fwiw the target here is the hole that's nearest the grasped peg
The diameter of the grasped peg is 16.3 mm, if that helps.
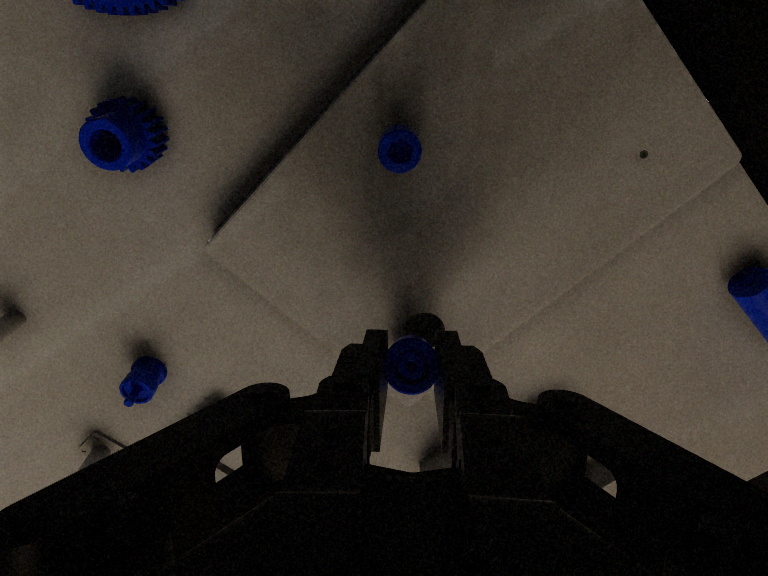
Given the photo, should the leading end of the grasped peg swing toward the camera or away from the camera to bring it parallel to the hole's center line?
toward
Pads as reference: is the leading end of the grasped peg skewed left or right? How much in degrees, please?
0 degrees
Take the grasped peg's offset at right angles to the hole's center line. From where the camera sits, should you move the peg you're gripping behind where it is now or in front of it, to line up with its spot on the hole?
In front
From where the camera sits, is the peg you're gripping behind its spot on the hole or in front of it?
Behind
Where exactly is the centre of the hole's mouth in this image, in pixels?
(422, 331)
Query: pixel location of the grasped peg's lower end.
(411, 355)
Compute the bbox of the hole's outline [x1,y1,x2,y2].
[401, 312, 444, 349]
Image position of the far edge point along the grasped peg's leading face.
(413, 377)
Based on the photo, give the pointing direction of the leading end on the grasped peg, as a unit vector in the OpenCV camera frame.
[0.05, 0.07, 1.00]
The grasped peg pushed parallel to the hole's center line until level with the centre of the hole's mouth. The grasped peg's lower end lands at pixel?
(410, 347)
